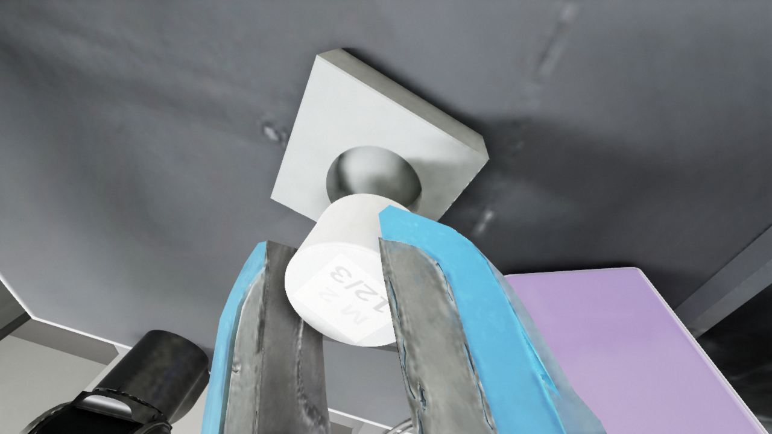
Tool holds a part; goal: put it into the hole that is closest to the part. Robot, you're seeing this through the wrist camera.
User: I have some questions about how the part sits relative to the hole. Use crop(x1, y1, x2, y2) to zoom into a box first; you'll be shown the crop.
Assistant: crop(230, 40, 520, 330)
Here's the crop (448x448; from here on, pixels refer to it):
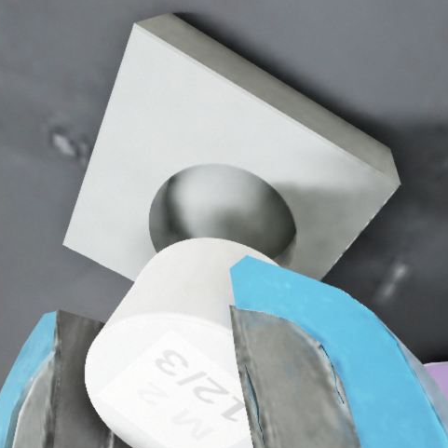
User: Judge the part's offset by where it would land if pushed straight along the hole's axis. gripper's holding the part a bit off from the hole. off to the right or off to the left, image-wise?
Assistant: to the right
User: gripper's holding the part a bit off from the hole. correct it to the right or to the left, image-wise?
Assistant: to the left
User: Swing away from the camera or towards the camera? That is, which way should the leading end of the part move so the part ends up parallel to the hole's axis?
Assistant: towards
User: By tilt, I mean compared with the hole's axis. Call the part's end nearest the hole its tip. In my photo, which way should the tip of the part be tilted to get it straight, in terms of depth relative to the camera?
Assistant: Toward the camera
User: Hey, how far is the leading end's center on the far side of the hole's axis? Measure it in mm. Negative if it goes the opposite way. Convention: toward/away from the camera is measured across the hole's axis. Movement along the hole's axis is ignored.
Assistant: +0.6
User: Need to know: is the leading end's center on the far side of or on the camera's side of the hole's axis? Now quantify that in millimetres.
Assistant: far side, 0.6 mm
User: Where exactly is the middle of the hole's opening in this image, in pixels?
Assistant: (220, 236)
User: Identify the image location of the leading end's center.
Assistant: (219, 317)
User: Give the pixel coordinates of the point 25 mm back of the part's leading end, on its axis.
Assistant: (187, 396)
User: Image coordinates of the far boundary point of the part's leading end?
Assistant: (195, 376)
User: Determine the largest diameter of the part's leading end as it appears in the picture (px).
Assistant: 178 px
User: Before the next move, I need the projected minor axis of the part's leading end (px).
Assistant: 140 px
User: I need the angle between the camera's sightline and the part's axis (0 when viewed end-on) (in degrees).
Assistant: 38°
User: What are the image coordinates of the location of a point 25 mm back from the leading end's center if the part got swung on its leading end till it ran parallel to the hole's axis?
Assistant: (191, 403)
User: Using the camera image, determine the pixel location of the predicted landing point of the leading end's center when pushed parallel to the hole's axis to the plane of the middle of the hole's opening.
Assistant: (243, 246)
